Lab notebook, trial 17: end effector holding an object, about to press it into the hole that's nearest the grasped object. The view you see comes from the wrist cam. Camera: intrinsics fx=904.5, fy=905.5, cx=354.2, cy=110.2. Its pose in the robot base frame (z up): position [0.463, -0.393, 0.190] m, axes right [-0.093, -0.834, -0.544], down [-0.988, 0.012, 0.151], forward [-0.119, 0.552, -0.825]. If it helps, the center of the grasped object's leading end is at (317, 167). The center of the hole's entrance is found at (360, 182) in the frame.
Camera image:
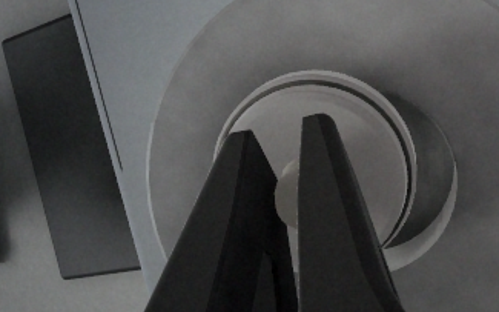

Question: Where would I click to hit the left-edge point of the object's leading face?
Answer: (219, 166)

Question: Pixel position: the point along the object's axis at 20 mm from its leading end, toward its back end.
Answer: (300, 206)

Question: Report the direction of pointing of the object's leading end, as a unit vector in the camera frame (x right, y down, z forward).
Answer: [0.07, -0.19, 0.98]

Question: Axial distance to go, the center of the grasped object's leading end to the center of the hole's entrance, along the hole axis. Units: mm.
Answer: Can't tell exactly from nearly end-on: probably 0 to 15 mm. A look from the side would settle it.

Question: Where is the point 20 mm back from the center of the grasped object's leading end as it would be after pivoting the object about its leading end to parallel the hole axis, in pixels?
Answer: (299, 197)

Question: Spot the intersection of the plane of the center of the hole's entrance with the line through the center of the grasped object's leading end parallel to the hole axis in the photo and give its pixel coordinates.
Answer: (322, 158)

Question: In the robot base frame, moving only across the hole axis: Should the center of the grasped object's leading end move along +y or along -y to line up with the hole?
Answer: -y

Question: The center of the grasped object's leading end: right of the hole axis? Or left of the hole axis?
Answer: Left

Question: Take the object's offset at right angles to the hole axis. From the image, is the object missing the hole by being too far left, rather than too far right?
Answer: Yes

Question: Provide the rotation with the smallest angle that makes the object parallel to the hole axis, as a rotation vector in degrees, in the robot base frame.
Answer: [0, 3, 2]

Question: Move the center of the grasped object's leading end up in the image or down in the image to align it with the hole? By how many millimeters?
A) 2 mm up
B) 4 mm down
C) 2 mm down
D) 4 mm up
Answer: B

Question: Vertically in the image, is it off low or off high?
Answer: High

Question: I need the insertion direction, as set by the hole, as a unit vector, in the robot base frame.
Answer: [0.00, 0.48, -0.88]

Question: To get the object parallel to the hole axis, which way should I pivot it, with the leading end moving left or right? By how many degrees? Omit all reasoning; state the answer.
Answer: 0°

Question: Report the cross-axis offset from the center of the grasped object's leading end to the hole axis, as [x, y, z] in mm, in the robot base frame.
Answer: [-4.2, -4.9, -2.7]

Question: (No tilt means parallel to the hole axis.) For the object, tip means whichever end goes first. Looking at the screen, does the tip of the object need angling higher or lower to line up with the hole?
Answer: Lower

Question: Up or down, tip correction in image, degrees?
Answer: Down 4°
